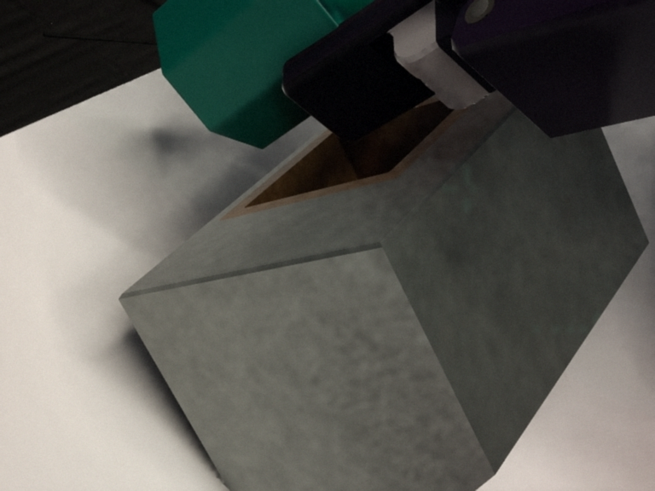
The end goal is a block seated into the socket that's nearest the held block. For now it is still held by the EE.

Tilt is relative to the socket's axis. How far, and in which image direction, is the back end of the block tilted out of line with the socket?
12° to the left
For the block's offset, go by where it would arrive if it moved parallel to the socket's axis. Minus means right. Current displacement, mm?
-1.5 mm
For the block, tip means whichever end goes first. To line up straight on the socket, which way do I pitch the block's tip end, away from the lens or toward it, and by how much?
Away from the lens, 4°
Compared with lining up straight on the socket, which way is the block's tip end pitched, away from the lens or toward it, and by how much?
Toward the lens, 4°
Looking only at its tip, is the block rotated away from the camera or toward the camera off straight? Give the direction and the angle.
Toward the camera, 4°
